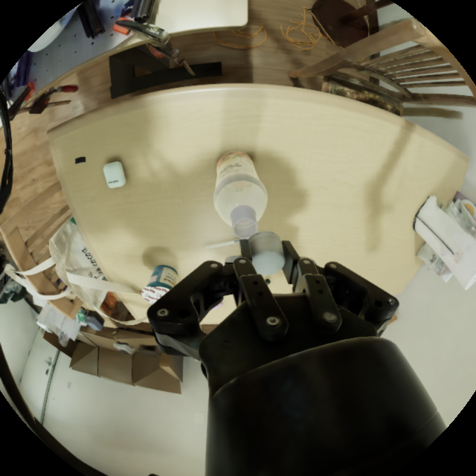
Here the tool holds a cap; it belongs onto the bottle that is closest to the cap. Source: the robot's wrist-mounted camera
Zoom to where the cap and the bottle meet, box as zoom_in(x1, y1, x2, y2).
zoom_in(220, 210, 320, 310)
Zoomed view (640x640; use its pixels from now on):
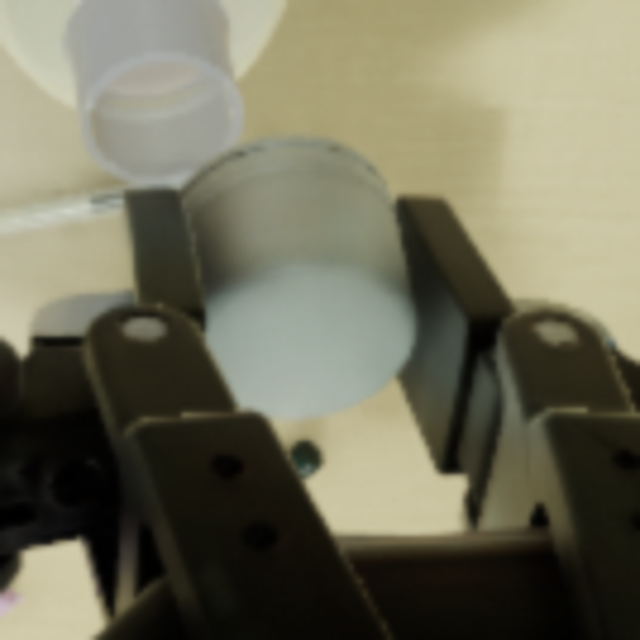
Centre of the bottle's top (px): (162, 122)
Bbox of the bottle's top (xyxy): [81, 52, 244, 186]
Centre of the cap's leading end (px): (279, 222)
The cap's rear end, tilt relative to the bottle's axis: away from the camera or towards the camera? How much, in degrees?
0°
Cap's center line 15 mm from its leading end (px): (292, 296)
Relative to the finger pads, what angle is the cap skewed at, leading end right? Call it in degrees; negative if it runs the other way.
0
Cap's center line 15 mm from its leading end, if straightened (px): (298, 295)
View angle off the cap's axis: 41°
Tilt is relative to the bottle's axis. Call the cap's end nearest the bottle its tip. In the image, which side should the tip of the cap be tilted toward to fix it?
Left
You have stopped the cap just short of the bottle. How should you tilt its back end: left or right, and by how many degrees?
Right, 3°
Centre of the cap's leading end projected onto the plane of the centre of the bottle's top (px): (254, 126)
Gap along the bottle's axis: 22.9 mm
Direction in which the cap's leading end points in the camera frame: [-0.02, -0.62, 0.78]
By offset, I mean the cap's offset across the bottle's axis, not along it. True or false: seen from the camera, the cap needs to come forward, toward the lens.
True
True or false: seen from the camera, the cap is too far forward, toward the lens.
False
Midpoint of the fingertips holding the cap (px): (279, 256)
